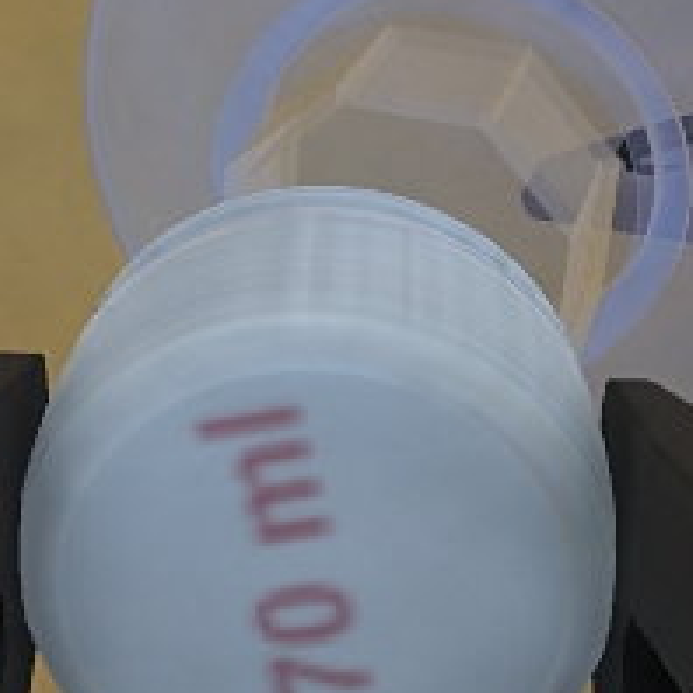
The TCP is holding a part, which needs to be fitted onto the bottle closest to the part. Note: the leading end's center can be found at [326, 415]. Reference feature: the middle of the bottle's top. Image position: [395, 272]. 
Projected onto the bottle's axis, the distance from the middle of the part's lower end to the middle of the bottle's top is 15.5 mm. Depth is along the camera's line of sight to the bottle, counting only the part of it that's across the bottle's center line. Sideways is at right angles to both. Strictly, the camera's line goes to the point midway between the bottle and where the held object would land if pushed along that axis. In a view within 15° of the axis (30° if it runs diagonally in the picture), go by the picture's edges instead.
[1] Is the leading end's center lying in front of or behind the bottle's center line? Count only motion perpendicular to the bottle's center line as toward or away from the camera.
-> behind
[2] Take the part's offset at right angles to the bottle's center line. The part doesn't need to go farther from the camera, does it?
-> No, it doesn't.
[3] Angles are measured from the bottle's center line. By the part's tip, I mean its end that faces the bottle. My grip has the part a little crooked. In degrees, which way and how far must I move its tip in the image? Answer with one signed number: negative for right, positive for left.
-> -13°
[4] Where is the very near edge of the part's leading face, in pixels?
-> [441, 205]
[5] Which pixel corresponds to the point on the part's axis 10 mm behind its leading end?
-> [319, 505]
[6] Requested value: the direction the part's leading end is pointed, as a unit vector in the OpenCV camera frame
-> [0.06, -0.35, 0.94]
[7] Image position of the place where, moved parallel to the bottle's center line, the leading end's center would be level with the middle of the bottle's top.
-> [384, 311]
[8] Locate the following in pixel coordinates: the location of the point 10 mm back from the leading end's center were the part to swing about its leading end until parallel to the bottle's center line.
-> [280, 496]
